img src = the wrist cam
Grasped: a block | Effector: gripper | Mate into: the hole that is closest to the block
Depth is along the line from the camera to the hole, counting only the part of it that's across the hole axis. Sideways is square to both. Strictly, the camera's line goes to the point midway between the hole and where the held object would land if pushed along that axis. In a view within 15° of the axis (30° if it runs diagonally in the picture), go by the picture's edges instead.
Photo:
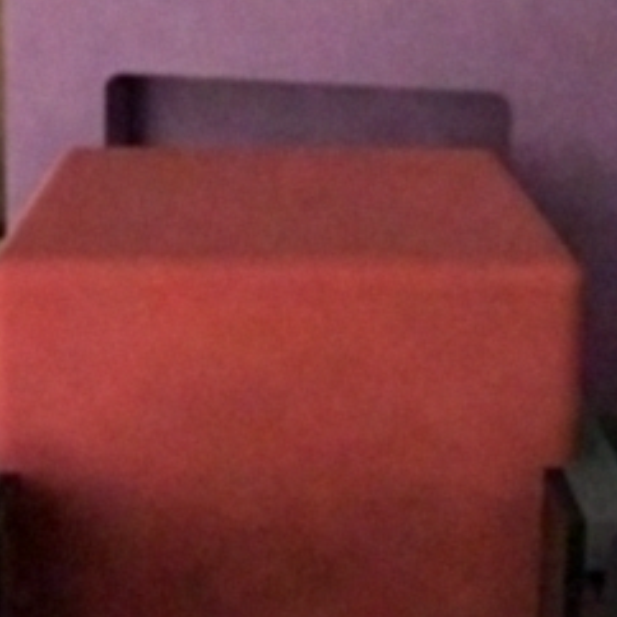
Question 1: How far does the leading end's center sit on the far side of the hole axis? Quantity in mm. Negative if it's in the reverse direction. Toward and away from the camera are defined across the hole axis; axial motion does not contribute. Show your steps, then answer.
Leading end at (278, 357), hole at (300, 283)
Gap along the axis ≈ 15.6 mm
Pushed straight in, it lands at (302, 314)
Its miss has a component of 25.7 px further from the camera
Scale that way ≈ 7.47 px/mm
Offset = 25.7 / 7.47 = 3.4 mm
So: +3.4

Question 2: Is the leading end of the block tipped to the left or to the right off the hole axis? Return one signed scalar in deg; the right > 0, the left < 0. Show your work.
Leading end at (278, 357)
50 mm back along its center line: (283, 557)
If it were straight, that would be at (164, 561)
The difference has a component of 100.6 px to the right
At about 11.86 px/mm, that's 100.6 / 11.86 = 8.5 mm
Its rear end leans asin(8.5 / 50) = 10° that way, so its leading end points to the left
So: -10

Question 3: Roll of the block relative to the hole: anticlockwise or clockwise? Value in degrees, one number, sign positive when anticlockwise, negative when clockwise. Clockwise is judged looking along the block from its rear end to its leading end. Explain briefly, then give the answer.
Across its leading end, its midline runs from (63, 358) to (489, 356)
Matched to the hole, that would run from (63, 356) to (488, 358)
So it's rolled about 0°
So: 0

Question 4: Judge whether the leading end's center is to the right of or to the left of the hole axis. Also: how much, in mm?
right, 2.1 mm

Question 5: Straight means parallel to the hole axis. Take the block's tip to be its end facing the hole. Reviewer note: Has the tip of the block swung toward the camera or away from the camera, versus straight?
The tip has swung 6° away from the camera.

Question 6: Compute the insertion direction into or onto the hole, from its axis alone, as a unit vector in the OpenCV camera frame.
[0.13, -0.19, 0.97]

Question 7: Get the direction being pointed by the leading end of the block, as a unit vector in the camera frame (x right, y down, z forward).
[-0.07, -0.18, 0.98]

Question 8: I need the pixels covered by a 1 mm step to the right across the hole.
7.9
